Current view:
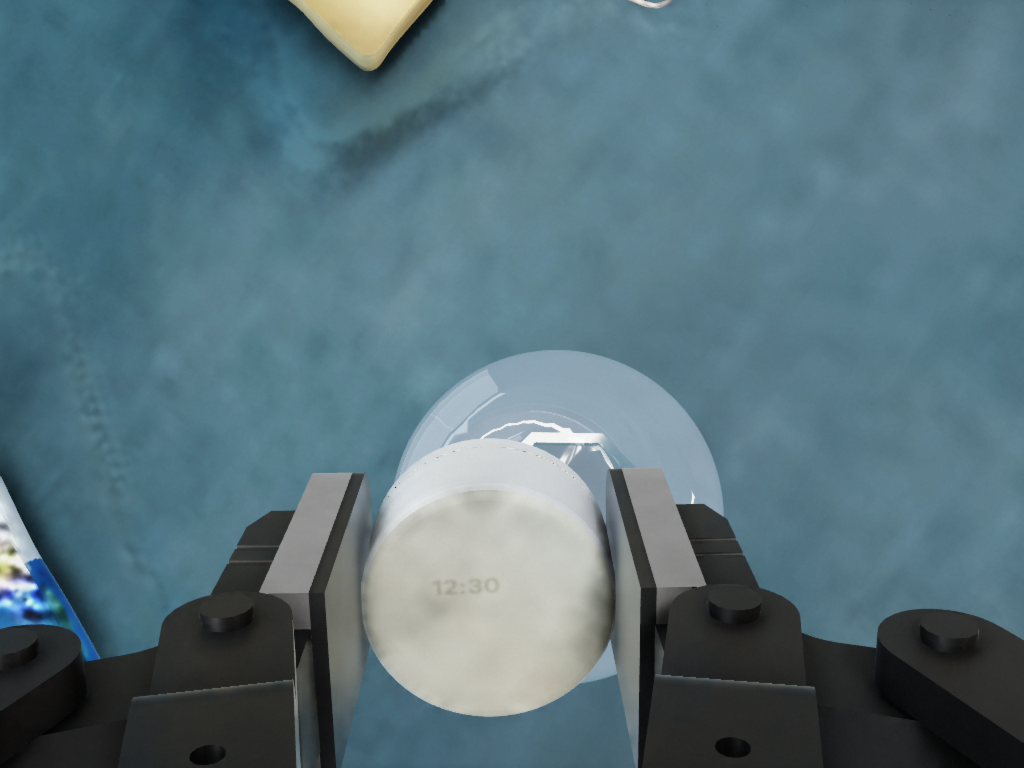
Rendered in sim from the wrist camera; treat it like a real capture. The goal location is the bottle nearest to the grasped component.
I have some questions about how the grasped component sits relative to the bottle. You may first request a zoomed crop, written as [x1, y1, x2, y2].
[220, 288, 700, 768]
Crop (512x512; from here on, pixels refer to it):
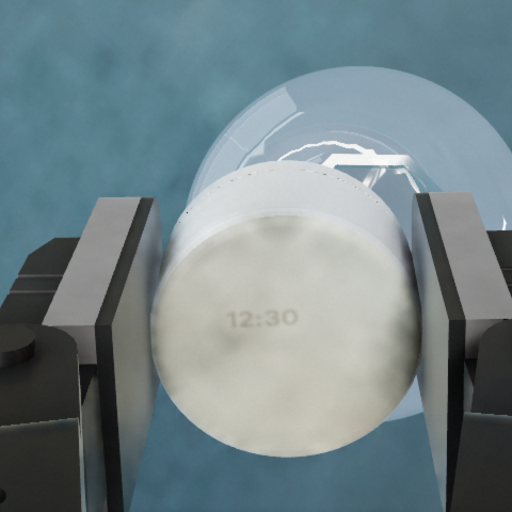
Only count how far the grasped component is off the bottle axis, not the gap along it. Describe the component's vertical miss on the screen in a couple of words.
Too far down
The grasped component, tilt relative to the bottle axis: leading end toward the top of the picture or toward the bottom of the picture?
Up
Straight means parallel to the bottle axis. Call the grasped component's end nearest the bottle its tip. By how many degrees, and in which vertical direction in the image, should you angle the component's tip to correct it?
22° down
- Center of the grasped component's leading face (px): (288, 276)
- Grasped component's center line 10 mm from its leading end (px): (286, 312)
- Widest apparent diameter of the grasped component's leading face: 250 px
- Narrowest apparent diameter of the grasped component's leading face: 227 px
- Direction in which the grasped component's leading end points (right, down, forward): [0.00, -0.30, 0.95]
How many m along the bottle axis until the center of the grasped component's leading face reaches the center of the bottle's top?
Can't tell exactly from nearly end-on: probably 0.0010 to 0.0200 m. A side view would help.
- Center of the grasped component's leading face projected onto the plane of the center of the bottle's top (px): (289, 272)
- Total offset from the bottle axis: 0.0112 m
